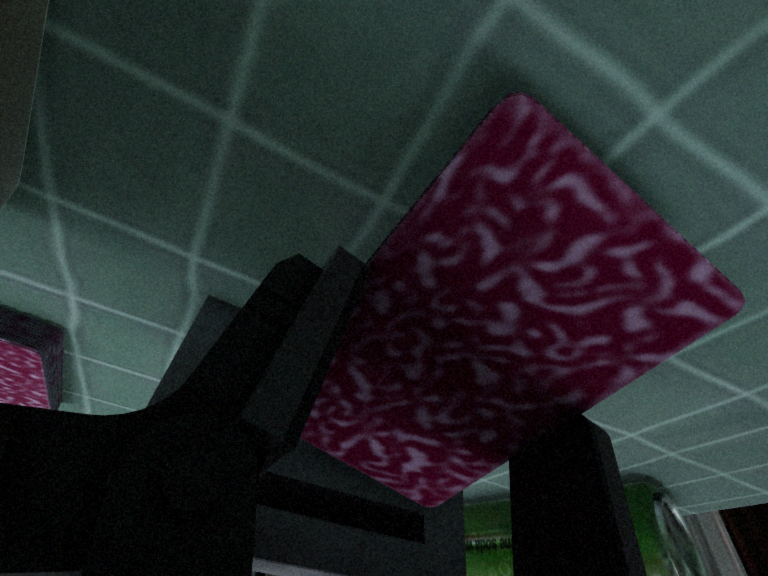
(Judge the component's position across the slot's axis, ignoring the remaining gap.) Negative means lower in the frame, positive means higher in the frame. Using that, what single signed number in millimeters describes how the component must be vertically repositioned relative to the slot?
-10 mm
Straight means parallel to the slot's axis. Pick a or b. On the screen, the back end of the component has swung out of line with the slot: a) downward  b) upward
b
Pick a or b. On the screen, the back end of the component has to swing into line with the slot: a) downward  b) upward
a
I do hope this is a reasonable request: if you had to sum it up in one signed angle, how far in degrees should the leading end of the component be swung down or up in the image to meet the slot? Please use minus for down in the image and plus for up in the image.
+9°
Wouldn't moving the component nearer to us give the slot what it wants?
No
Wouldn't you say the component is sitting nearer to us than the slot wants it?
Yes
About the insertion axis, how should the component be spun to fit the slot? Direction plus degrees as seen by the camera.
CCW 10°
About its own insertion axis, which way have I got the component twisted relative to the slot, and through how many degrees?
Clockwise, through 10 degrees.
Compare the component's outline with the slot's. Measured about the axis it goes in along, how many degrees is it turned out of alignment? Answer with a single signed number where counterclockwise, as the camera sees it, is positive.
-10 degrees
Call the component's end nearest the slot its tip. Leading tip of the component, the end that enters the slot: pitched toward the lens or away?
Toward the lens
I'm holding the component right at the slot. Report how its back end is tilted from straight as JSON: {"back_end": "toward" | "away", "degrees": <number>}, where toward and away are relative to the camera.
{"back_end": "away", "degrees": 12}
